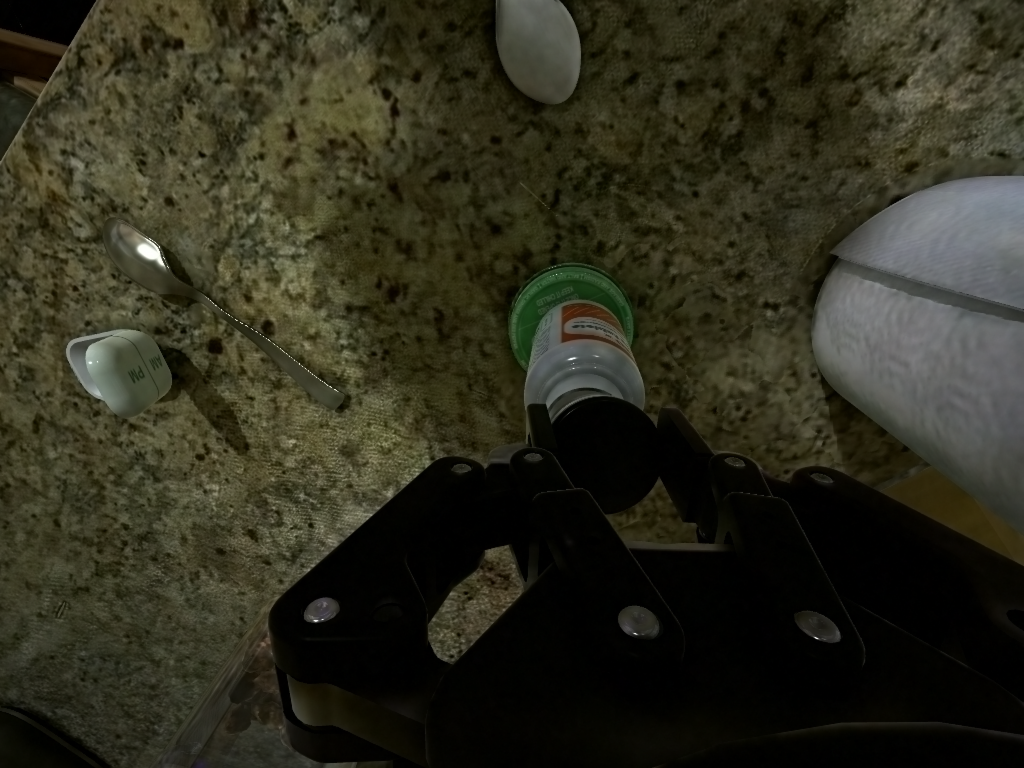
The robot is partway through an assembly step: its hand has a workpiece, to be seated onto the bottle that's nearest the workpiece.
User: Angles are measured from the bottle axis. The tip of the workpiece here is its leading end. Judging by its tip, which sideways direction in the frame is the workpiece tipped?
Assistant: Left
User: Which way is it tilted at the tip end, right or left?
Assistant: left
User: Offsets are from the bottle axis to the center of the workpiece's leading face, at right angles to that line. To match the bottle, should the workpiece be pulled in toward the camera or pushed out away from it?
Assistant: Pulled in
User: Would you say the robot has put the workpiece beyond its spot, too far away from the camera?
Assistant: Yes
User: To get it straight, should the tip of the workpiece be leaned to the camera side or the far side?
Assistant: Lean it 18° to the camera side.
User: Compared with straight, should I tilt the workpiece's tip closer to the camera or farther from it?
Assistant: Closer to the camera.
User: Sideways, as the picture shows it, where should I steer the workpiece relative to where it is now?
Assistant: Further left
